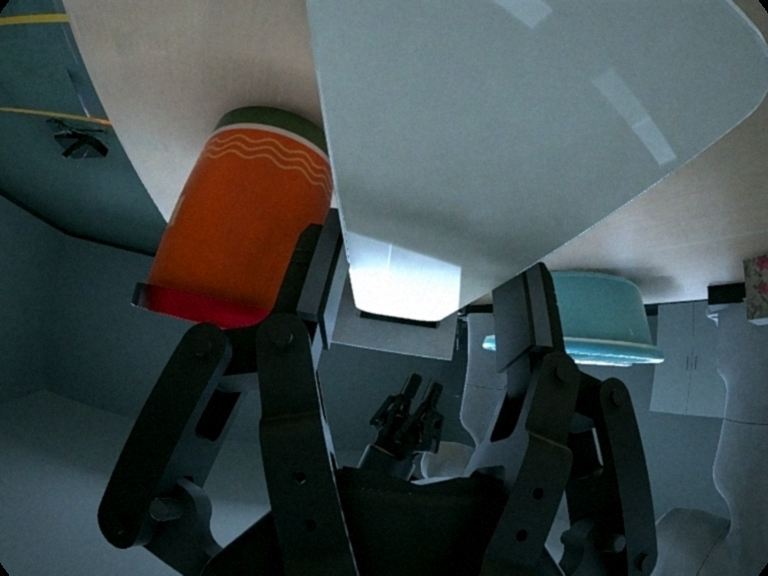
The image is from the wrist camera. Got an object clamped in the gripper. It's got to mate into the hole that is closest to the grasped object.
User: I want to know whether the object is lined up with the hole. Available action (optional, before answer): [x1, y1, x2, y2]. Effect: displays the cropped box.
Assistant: [280, 130, 530, 380]
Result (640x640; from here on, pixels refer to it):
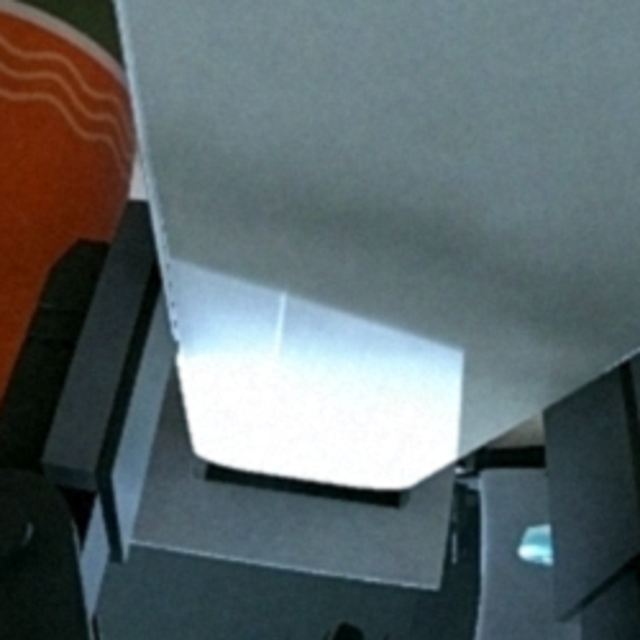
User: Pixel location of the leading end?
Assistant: [302, 463]
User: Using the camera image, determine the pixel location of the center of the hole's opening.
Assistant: [300, 471]
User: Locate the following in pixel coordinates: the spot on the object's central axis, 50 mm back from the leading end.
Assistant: [328, 421]
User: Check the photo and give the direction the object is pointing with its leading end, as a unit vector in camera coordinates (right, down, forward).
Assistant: [-0.05, 0.22, 0.97]
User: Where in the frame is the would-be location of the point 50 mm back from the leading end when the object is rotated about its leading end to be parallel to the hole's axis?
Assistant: [295, 429]
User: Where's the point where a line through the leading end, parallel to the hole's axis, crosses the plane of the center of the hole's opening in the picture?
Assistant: [302, 465]
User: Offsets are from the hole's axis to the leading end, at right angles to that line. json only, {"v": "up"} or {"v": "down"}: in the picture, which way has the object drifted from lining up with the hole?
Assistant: {"v": "up"}
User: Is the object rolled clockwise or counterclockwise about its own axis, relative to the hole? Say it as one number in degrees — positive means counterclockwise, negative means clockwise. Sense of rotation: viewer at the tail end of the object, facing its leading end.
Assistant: 1
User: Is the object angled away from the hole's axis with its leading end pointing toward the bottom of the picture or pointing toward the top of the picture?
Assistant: down
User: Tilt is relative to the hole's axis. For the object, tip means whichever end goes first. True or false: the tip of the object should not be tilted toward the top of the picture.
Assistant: False
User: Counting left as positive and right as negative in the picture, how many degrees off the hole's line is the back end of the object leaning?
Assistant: -7°
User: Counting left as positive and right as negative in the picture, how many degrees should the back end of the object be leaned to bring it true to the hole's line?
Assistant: 7°
